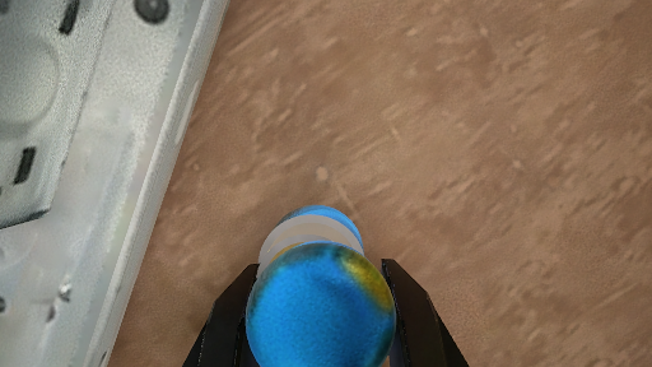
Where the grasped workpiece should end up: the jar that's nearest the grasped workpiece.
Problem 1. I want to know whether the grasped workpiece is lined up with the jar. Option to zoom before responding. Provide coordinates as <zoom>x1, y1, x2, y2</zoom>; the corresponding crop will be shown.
<zoom>210, 127, 450, 367</zoom>
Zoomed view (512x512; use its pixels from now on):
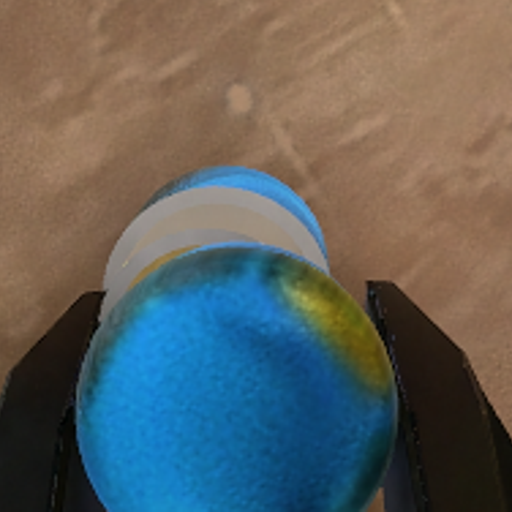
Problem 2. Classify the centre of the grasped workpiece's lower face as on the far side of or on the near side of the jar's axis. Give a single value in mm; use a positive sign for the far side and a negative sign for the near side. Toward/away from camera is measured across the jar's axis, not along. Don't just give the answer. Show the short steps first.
Leading end at [239, 382], jar at [207, 337]
Gap along the axis ≈ 4.1 mm
Pushed straight on, it lands at [240, 371]
Its miss has a component of 27.3 px to the far side
Scale that way ≈ 7.99 px/mm
Offset = 27.3 / 7.99 = 3.4 mm
Final answer: 3.4
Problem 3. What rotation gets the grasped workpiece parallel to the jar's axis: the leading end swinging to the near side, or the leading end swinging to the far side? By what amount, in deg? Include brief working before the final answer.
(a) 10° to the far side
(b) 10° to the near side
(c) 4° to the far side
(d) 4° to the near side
Leading end at [239, 382]
10 mm back along its center line: [237, 398]
If it were straight, that would be at [234, 414]
The difference has a component of 15.4 px to the near side
At about 8.89 px/mm, that's 15.4 / 8.89 = 1.7 mm
Its rear end leans asin(1.7 / 10) = 10° that way, so its leading end points to the far side
Final answer: b
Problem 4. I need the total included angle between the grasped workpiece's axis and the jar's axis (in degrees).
10°
